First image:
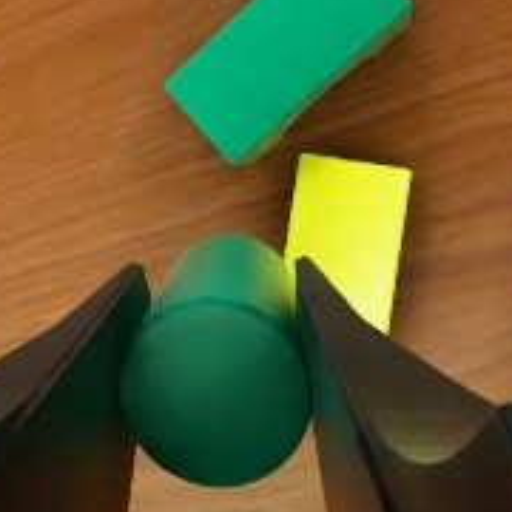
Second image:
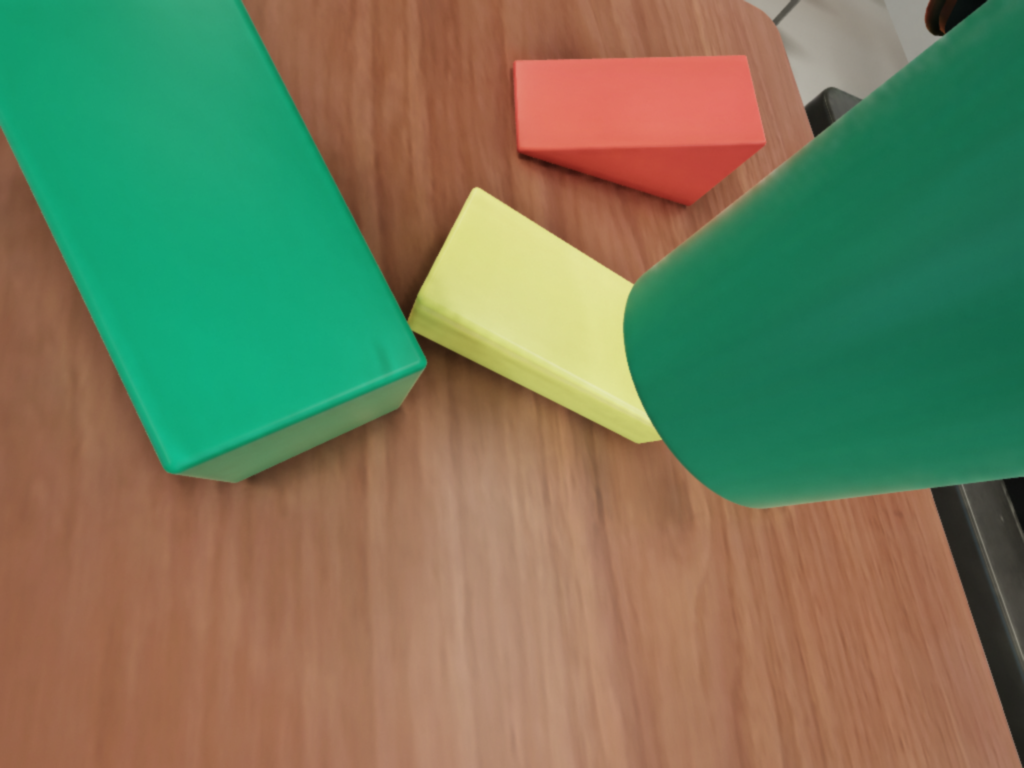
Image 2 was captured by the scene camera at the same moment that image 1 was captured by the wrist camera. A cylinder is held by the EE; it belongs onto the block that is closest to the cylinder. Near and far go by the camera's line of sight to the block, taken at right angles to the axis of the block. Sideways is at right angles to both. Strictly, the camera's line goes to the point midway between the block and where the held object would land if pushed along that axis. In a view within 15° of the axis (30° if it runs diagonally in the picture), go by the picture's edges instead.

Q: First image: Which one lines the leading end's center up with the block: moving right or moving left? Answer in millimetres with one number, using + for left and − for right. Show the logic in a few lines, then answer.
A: Leading end at [230, 296], block at [337, 274]
Gap along the axis ≈ 30.4 mm
Pushed straight on, it lands at [253, 277]
Its miss has a component of 83.9 px left
Scale that way ≈ 3.81 px/mm
Offset = 83.9 / 3.81 = 22.0 mm
Answer: -22.0
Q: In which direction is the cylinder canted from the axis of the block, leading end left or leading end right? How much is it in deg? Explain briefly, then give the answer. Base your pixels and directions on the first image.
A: Leading end at [230, 296]
50 mm back along its center line: [220, 375]
If it were straight, that would be at [170, 345]
The difference has a component of 48.7 px right
At about 5.78 px/mm, that's 48.7 / 5.78 = 8.4 mm
Its rear end leans asin(8.4 / 50) = 10° that way, so its leading end points left
Answer: Left, 10°
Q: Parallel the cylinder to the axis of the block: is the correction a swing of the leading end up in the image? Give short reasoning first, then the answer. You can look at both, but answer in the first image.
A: Leading end at [230, 296]
50 mm back along its center line: [220, 375]
If it were straight, that would be at [170, 345]
The difference has a component of 27.9 px down in the image
At about 6.05 px/mm, that's 27.9 / 6.05 = 4.6 mm
Its rear end leans asin(4.6 / 50) = 5° that way, so its leading end points up in the image
Answer: No
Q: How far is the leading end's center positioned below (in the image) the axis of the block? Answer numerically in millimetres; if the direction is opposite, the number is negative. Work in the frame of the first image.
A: 1.8
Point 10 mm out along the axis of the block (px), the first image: [334, 280]
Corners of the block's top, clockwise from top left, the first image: [299, 151], [412, 169], [377, 404], [265, 376]
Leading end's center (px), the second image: [714, 378]
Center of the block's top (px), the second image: [583, 313]
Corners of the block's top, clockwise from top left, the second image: [475, 181], [704, 325], [685, 439], [414, 297]
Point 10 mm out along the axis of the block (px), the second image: [613, 291]
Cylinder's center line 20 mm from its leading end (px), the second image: [940, 281]
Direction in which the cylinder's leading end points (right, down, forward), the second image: [-0.49, 0.37, 0.79]
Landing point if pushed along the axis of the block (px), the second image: [577, 420]
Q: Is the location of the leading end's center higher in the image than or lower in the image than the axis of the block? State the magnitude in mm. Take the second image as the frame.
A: Lower, 17.6 mm
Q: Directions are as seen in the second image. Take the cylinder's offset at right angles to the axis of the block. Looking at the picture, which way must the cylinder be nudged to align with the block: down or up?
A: Up
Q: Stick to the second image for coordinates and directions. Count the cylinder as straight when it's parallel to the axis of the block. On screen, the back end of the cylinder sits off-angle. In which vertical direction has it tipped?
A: Up
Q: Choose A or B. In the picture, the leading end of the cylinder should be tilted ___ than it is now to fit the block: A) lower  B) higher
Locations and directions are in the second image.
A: B
